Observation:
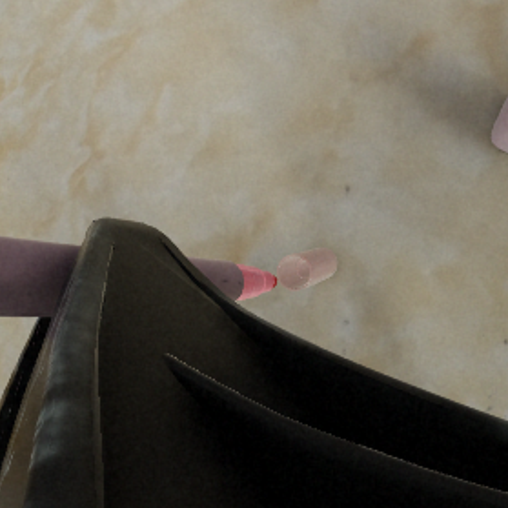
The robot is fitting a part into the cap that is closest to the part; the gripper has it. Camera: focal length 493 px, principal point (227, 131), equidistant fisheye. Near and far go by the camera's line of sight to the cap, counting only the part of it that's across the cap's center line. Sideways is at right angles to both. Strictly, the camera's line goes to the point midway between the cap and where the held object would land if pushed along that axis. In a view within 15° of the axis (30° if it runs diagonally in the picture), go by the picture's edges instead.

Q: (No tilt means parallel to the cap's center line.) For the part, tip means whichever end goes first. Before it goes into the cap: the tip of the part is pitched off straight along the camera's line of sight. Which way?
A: Toward the lens
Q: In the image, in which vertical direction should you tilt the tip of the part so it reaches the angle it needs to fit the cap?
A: Up
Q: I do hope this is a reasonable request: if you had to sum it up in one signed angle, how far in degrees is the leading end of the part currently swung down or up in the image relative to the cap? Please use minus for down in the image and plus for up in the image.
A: -7°
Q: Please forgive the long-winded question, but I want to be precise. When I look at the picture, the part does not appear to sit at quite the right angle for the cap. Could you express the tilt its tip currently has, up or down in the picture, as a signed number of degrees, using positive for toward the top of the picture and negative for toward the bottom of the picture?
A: -7°
